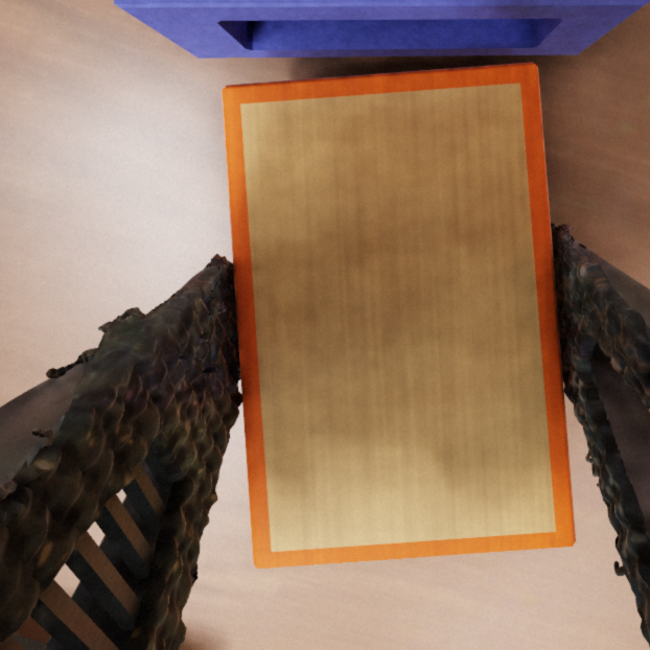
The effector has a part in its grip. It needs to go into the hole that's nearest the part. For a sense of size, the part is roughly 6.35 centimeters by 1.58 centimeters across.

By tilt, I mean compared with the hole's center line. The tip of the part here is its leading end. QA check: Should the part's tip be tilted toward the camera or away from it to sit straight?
The tip should be tilted 8.5° away from the camera.
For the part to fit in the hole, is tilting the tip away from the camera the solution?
Yes
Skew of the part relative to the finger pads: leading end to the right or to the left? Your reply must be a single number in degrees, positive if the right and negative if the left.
-0.6
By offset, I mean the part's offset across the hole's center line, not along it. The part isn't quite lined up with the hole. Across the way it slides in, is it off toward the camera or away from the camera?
away
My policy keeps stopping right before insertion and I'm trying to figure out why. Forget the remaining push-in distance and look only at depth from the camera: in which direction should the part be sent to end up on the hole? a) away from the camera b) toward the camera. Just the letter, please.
b
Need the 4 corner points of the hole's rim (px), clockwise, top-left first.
(214, 20), (564, 18), (535, 47), (247, 50)
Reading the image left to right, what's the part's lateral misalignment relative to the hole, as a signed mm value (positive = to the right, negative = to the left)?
-2 mm
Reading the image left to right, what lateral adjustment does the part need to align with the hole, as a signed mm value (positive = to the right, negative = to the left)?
+2 mm
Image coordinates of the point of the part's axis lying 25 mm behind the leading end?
(390, 192)
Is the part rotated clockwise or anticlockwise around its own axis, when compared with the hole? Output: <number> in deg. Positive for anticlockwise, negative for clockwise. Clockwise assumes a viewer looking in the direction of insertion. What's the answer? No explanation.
2.2
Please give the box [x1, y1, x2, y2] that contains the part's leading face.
[218, 60, 539, 90]
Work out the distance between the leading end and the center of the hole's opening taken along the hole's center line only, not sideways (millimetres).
7
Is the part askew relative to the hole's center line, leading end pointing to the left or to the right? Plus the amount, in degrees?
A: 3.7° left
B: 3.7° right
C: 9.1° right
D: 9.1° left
A
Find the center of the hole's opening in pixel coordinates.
(392, 35)
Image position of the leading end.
(381, 77)
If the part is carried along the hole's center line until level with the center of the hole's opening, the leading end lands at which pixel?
(381, 45)
